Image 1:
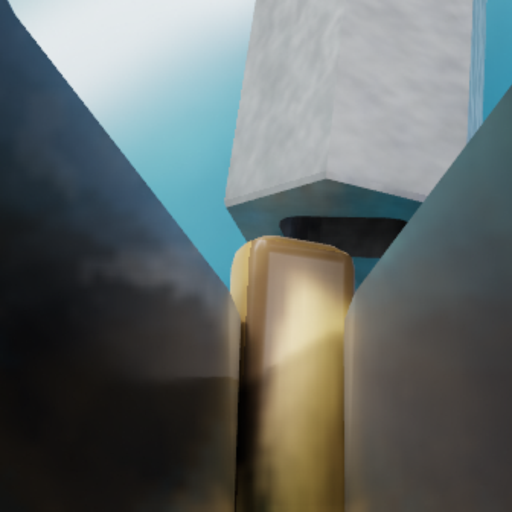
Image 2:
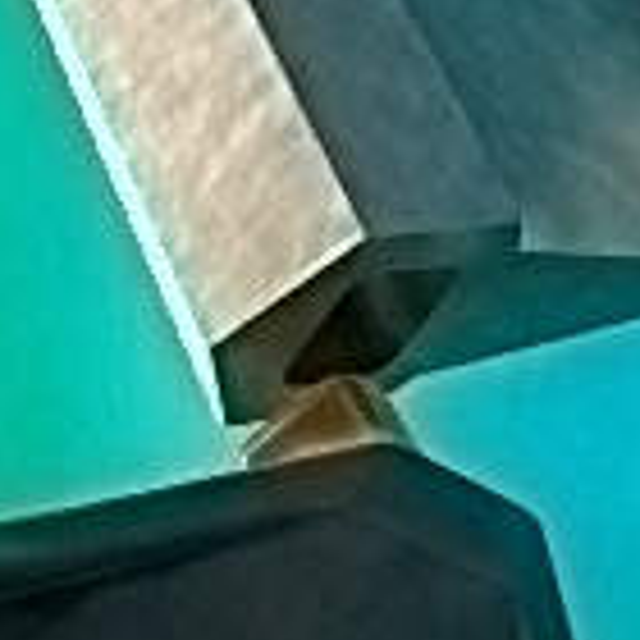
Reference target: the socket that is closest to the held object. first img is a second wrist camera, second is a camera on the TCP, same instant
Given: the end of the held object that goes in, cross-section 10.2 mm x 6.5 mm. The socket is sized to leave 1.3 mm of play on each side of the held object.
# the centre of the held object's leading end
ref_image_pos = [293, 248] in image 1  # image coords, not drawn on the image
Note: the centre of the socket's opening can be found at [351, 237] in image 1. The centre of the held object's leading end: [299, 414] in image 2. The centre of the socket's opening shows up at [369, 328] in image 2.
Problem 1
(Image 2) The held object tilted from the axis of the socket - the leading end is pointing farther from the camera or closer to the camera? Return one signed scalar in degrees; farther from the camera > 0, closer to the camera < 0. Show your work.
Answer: If it were straight, the held object would be seen about 67° from end-on
It's seen about 67° from end-on
Its rear end leans 67 - 67 = 0°
Answer: 0
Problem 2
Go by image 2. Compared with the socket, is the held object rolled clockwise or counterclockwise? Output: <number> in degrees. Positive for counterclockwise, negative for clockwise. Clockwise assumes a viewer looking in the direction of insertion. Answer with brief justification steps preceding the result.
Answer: Across its leading end, its midline runs from [238, 461] to [361, 367]
Matched to the socket, that would run from [269, 460] to [331, 366]
So it's rolled about 35° clockwise
Answer: -35
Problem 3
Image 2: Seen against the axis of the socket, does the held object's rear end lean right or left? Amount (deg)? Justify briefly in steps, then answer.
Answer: Leading end at [299, 414]
10 mm back along its center line: [377, 542]
If it were straight, that would be at [363, 550]
The difference has a component of 16.0 px right
At about 16.4 px/mm, that's 16.0 / 16.4 = 1.0 mm
Its rear end leans asin(1.0 / 10) = 6° that way, so its leading end points left
Answer: 6 deg right
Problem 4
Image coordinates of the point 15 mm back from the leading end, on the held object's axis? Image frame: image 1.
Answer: [287, 421]
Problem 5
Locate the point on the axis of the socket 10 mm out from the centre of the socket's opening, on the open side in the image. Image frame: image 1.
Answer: [341, 343]
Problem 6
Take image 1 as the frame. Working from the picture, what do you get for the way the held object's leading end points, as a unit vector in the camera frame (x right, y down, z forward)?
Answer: [0.07, -0.88, 0.46]
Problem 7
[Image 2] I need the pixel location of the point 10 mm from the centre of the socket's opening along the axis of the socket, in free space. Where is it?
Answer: [434, 460]
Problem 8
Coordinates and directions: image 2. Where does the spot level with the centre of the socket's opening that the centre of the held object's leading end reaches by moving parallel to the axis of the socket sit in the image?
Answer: [279, 371]
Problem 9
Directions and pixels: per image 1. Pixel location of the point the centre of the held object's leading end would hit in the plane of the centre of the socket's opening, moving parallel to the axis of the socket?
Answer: [297, 213]
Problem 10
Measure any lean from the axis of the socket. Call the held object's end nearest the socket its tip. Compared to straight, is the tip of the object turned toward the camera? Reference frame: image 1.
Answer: Yes
